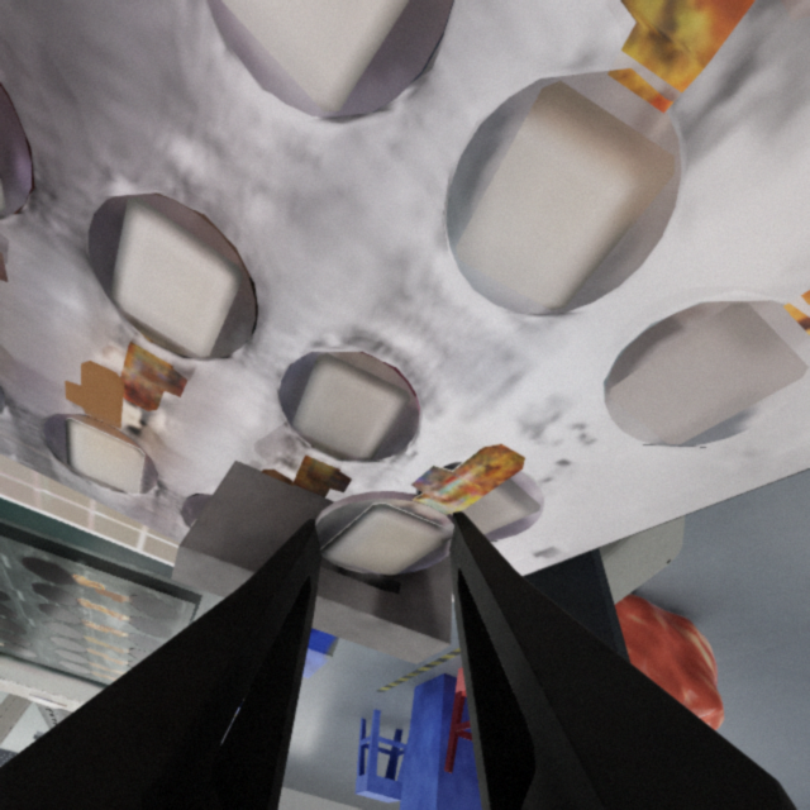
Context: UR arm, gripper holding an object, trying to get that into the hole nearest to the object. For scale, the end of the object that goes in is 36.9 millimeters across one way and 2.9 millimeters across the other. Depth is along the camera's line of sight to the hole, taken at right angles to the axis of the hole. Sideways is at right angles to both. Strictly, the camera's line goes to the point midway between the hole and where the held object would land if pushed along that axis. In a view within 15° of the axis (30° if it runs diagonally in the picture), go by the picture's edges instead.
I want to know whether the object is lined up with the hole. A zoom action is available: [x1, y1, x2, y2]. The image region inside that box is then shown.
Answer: [250, 360, 560, 670]
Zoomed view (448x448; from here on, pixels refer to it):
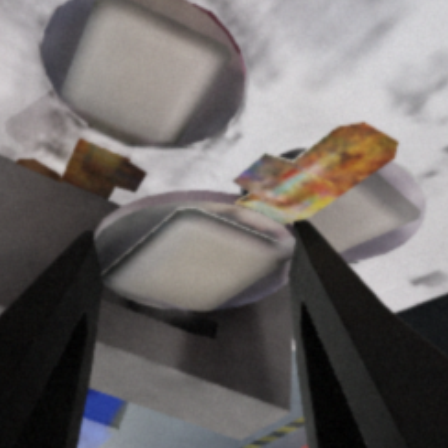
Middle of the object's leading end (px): [143, 298]
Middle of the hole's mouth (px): [140, 303]
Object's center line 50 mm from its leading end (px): [289, 190]
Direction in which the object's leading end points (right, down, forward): [-0.58, 0.60, 0.55]
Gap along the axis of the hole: 2 mm
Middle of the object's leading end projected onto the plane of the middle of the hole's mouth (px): [139, 302]
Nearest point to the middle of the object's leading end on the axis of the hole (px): [144, 299]
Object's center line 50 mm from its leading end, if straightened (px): [255, 176]
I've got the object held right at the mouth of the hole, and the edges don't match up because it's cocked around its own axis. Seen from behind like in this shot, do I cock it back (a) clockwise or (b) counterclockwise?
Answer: a
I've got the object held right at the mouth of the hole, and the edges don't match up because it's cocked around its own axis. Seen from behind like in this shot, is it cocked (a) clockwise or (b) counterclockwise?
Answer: b
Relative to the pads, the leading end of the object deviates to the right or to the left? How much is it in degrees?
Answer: Left, 33.5°
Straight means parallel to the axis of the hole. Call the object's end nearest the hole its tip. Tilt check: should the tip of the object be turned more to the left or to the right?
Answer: right
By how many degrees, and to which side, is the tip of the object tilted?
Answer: 6.6° to the left
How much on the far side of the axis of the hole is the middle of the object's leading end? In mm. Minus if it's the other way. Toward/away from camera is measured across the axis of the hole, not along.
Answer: 0
